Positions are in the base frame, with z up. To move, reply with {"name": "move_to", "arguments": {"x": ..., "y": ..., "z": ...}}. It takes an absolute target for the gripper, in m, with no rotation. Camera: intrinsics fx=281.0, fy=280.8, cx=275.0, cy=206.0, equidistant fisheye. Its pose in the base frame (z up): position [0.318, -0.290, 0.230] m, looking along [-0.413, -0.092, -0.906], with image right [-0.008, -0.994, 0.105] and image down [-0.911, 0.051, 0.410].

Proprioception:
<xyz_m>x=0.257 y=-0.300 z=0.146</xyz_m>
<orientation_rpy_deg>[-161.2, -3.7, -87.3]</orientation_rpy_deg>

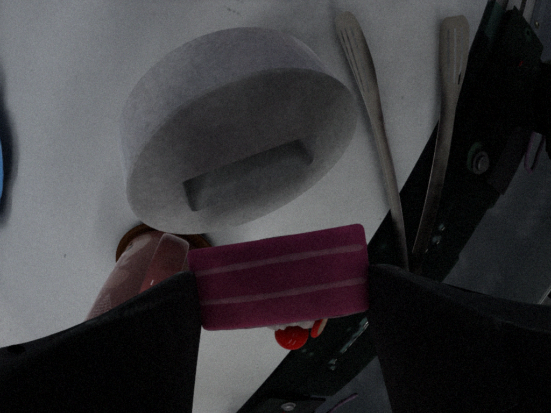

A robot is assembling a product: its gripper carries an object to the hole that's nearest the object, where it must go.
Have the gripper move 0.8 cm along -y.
{"name": "move_to", "arguments": {"x": 0.257, "y": -0.308, "z": 0.146}}
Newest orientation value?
[-161.2, -3.7, -87.3]
